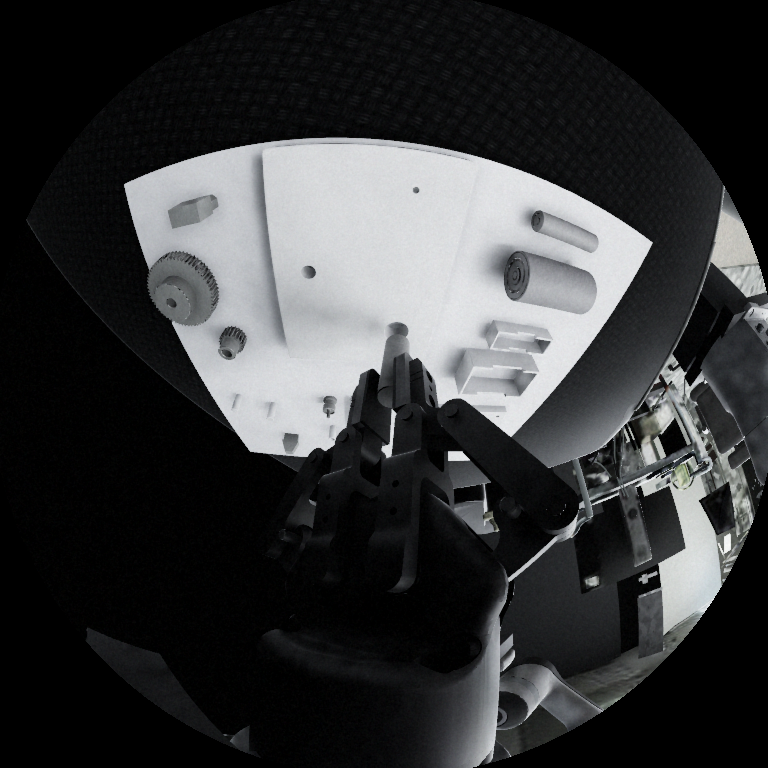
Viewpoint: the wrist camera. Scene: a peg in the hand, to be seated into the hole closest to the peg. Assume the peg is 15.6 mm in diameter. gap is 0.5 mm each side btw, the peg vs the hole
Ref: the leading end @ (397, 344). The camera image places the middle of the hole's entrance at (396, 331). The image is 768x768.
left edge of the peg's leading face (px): (385, 344)
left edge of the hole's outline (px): (384, 332)
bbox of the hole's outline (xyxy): [384, 322, 408, 340]
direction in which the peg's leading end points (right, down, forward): [0.10, -0.66, 0.75]
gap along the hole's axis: 0.017 m
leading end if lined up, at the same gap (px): (397, 348)
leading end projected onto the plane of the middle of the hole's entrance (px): (396, 327)

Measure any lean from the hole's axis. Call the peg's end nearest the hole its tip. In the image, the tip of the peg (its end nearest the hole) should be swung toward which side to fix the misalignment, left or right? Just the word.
left

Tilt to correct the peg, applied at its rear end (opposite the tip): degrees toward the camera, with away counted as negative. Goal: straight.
-11°

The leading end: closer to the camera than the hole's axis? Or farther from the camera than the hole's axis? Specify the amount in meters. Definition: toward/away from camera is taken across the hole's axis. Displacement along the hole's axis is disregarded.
0.004 m closer
